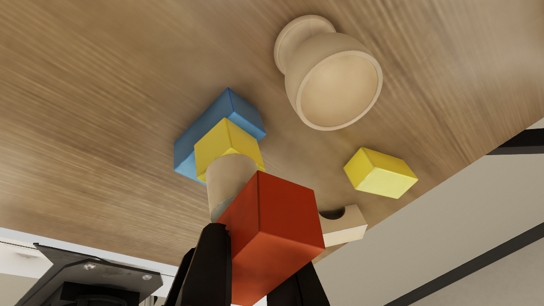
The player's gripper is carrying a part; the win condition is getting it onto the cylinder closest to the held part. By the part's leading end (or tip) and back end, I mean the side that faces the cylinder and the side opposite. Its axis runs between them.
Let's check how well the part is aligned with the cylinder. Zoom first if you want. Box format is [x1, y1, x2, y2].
[180, 110, 350, 280]
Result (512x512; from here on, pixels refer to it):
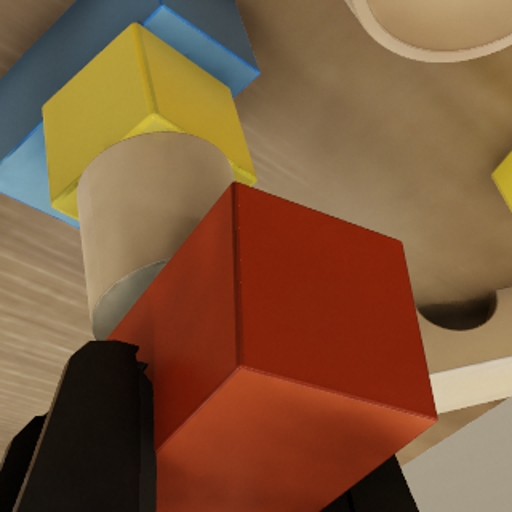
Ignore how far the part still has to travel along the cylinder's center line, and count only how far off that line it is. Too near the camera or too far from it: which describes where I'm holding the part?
Too near the camera.
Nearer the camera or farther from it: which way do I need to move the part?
Farther from it.
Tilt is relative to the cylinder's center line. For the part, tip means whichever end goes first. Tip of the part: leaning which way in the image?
Right
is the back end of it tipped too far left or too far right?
left
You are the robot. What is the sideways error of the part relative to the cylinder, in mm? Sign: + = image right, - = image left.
+6 mm
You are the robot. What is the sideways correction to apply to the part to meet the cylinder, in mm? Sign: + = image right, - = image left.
-6 mm
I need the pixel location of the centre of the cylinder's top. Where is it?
(180, 314)
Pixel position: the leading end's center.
(219, 323)
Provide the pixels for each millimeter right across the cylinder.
6.0
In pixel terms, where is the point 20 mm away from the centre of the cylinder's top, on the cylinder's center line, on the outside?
(201, 421)
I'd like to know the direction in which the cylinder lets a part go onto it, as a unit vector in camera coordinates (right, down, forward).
[-0.23, -0.66, 0.71]
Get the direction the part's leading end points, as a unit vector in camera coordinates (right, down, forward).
[-0.07, -0.68, 0.73]
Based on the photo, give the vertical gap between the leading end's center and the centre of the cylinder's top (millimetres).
6
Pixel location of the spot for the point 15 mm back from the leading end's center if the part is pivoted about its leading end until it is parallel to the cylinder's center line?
(238, 406)
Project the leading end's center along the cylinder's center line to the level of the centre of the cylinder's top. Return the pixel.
(212, 292)
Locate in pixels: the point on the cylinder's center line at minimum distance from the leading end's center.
(187, 346)
